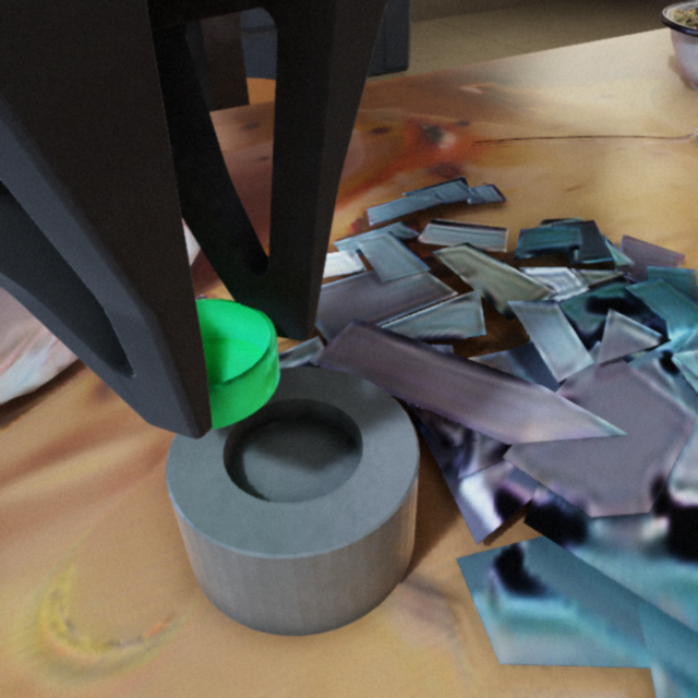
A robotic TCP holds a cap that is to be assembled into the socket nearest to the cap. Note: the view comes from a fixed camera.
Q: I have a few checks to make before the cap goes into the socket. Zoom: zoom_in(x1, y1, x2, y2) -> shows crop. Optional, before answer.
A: zoom_in(40, 130, 470, 560)
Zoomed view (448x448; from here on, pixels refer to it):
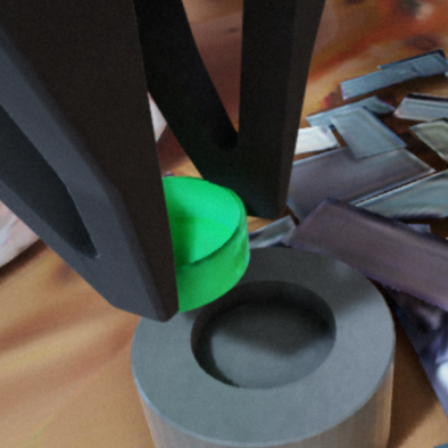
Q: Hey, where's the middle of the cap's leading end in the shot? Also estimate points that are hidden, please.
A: (174, 264)
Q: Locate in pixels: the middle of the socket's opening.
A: (263, 330)
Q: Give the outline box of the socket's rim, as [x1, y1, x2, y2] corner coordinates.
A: [190, 280, 336, 389]
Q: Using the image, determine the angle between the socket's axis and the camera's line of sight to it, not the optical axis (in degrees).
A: 43
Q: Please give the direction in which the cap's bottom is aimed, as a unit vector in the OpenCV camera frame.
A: [0.03, 0.78, 0.62]
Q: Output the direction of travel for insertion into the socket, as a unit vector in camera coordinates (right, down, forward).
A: [0.03, 0.78, 0.62]
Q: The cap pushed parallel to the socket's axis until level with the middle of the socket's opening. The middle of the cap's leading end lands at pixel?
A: (190, 334)
